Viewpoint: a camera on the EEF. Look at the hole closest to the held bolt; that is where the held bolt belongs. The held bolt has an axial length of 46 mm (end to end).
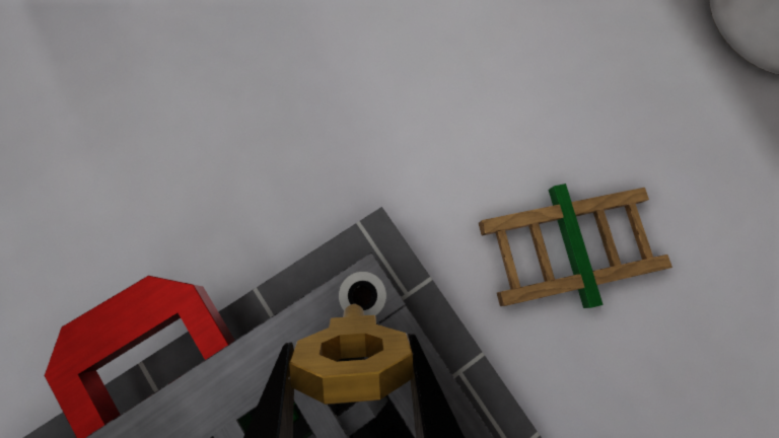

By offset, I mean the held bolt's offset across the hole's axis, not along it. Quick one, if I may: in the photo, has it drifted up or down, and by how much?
Down, 4.5 mm

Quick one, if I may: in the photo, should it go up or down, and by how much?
Up, 4.5 mm

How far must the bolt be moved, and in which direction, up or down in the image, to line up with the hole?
4.5 mm up

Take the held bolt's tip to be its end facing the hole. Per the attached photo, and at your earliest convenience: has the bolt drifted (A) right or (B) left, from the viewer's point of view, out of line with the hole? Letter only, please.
B

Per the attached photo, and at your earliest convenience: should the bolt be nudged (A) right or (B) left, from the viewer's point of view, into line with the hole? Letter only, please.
A

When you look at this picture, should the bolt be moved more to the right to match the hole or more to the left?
right

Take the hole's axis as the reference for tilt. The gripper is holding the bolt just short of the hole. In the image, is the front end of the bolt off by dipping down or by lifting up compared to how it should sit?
up

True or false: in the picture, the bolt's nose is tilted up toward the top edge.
True
